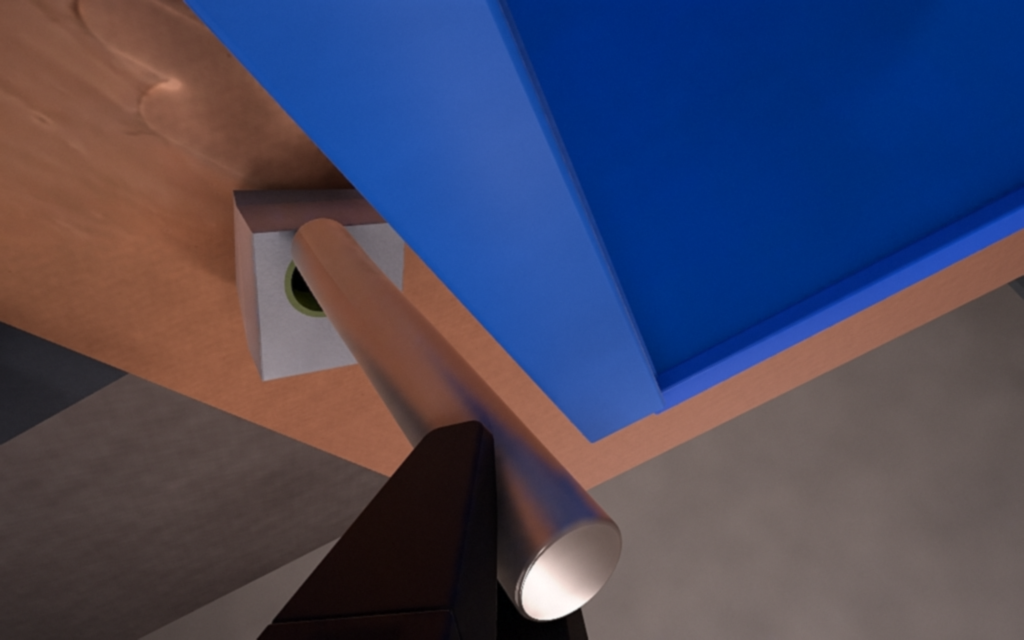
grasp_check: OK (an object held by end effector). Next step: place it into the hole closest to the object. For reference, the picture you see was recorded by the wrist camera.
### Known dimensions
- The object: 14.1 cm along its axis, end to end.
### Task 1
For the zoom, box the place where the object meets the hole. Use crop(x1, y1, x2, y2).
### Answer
crop(200, 80, 460, 340)
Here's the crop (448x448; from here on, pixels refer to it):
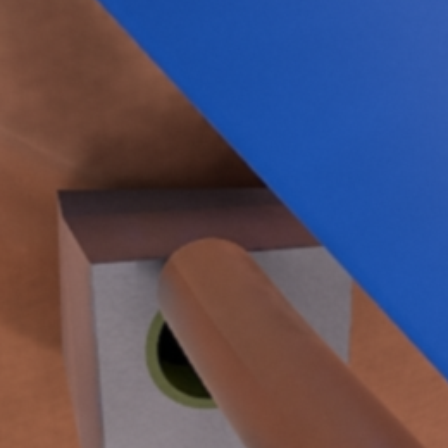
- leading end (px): (206, 284)
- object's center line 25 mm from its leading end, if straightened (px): (250, 342)
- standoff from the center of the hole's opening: 6.6 mm
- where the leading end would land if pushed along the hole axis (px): (195, 271)
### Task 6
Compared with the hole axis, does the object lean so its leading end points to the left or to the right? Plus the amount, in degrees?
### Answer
right, 1°
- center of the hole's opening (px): (219, 342)
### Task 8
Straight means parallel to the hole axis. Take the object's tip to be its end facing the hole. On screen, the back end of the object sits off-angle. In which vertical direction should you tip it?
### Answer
Down
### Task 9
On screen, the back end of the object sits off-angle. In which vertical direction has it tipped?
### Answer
Up
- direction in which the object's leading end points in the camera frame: [-0.48, -0.42, 0.77]
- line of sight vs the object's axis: 24°
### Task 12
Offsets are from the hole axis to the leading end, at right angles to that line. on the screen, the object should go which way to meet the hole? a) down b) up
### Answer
a
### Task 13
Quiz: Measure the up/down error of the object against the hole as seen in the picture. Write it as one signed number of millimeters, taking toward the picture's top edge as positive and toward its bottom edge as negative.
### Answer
+15.4 mm
